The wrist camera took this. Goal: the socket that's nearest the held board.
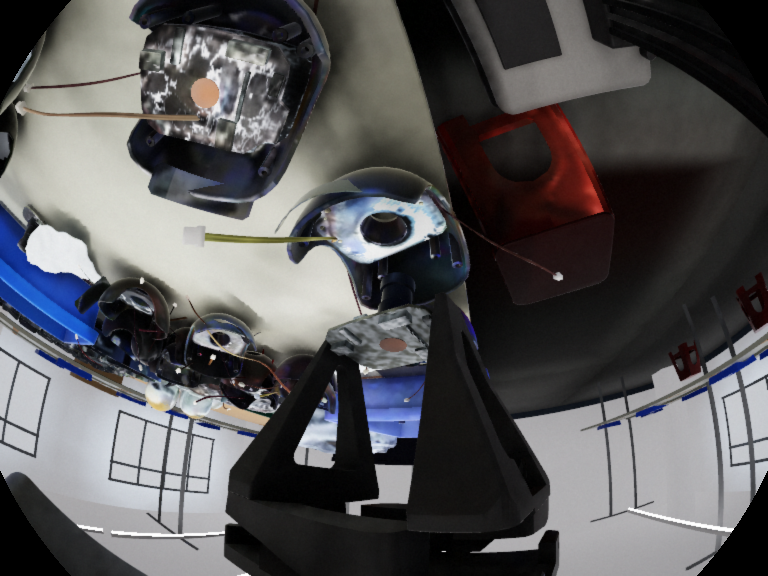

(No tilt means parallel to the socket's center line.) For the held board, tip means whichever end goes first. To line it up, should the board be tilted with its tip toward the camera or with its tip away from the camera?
Tilt it 8.0° with its tip toward the camera.

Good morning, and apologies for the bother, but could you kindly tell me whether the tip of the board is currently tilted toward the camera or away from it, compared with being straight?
Away

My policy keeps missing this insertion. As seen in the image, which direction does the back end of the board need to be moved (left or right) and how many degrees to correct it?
Right, 3.3 degrees

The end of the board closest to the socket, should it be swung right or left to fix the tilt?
It should be swung left.

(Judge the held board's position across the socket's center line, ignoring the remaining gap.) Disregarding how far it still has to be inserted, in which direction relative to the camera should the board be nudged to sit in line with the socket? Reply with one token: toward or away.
toward

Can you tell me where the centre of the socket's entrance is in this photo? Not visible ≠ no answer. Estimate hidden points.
(383, 229)

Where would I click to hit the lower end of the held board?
(398, 283)

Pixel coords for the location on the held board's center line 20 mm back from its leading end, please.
(395, 318)

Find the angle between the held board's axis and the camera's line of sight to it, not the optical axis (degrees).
48.0

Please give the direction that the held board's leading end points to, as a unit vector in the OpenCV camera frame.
[0.09, -0.75, 0.65]

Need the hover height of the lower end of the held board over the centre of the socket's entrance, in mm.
27.2

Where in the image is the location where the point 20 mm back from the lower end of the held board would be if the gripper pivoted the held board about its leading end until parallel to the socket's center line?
(397, 321)

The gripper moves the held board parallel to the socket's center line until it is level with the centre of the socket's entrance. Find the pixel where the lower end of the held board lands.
(398, 240)
